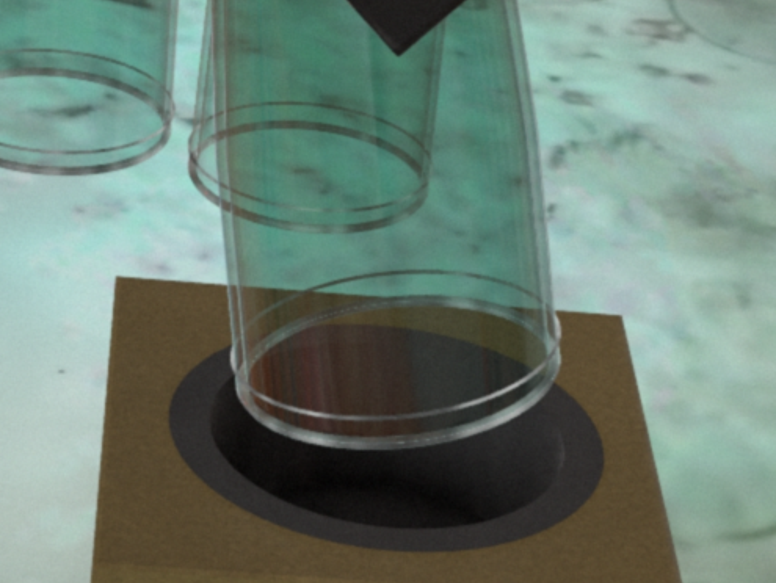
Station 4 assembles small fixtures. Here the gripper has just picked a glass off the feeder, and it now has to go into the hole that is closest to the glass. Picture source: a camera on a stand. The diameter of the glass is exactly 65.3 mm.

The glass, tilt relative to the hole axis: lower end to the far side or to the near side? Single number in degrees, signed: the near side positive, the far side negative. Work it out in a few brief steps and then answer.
If it were straight, the glass would be seen about 61° from end-on
It's seen about 63° from end-on
Its tail end leans 63 - 61 = 2° to the far side, so its lower end points to the near side
Final answer: 2
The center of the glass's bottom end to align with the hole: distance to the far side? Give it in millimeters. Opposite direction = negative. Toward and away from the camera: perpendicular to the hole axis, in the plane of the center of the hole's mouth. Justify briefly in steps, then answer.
Lower end at (398, 373), hole at (387, 431)
Gap along the axis ≈ 11.2 mm
Pushed straight in, it lands at (392, 421)
Its miss has a component of 10.0 px to the far side
Scale that way ≈ 2.54 px/mm
Offset = 10.0 / 2.54 = 3.9 mm
Final answer: -3.9
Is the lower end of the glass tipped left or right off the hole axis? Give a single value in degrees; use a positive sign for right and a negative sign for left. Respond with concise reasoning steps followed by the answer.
Lower end at (398, 373)
50 mm back along its center line: (376, 140)
If it were straight, that would be at (427, 146)
The difference has a component of 51.4 px left
At about 5.24 px/mm, that's 51.4 / 5.24 = 9.8 mm
Its tail end leans asin(9.8 / 50) = 11° that way, so its lower end points right
Final answer: 11
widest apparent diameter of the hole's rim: 356 px
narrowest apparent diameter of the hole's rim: 181 px
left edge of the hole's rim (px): (210, 408)
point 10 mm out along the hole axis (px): (392, 387)
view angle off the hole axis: 59 deg
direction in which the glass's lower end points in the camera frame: [0.08, 0.90, 0.42]
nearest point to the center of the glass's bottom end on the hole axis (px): (393, 382)
